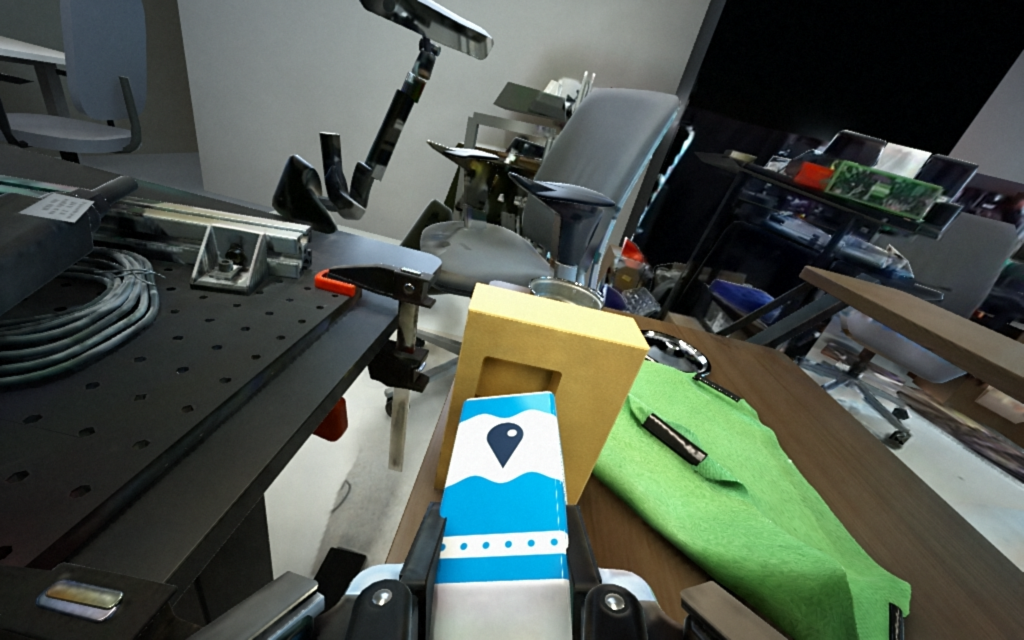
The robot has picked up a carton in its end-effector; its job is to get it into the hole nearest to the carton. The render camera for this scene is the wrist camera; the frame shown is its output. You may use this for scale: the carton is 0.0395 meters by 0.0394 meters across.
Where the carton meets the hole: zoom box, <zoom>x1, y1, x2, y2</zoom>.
<zoom>250, 160, 730, 640</zoom>
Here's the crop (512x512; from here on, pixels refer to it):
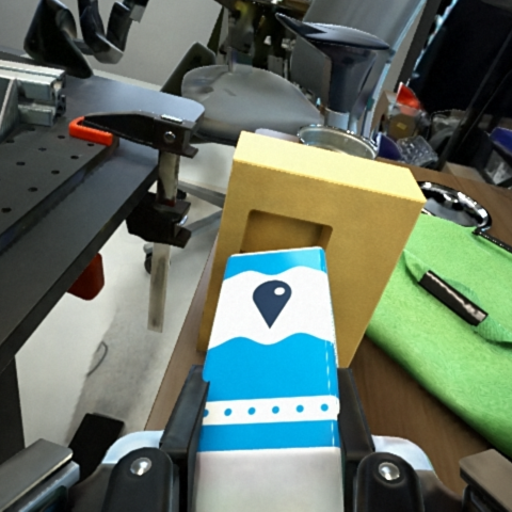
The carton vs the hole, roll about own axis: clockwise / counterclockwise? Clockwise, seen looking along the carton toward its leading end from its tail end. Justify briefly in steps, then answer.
Across its leading end, its midline runs from (237, 289) to (327, 280)
Matched to the hole, that would run from (237, 275) to (325, 293)
So it's rolled about 22° counterclockwise
Answer: counterclockwise
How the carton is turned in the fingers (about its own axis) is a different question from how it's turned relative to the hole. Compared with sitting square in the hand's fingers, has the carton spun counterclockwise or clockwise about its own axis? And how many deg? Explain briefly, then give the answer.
Across its leading end, its midline runs from (237, 289) to (327, 280)
Square in the fingers, that would run from (237, 283) to (327, 286)
So it's rolled about 10° counterclockwise
Answer: 10 degrees counterclockwise
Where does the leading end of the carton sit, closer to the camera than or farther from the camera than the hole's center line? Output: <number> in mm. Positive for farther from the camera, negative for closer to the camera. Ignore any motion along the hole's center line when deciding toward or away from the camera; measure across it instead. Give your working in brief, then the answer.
Leading end at (282, 284), hole at (282, 251)
Gap along the axis ≈ 24.5 mm
Pushed straight in, it lands at (283, 248)
Its miss has a component of 2.7 px closer to the camera
Scale that way ≈ 1.66 px/mm
Offset = 2.7 / 1.66 = 1.6 mm
Answer: -1.6
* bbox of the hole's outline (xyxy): [234, 208, 334, 289]
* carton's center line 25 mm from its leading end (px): (280, 332)
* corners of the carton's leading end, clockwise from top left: (228, 253), (322, 243), (331, 314), (246, 321)
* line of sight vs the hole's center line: 39 degrees
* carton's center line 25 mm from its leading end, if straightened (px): (280, 332)
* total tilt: 0 degrees
